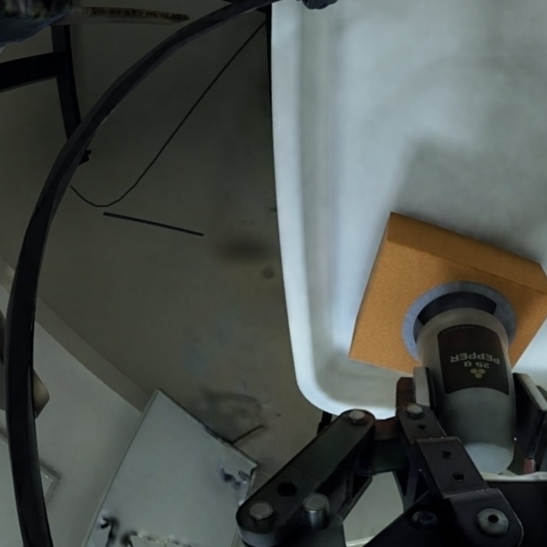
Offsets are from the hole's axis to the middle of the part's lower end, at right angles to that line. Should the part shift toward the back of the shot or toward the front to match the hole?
Toward the front

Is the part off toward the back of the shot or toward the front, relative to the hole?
Toward the back
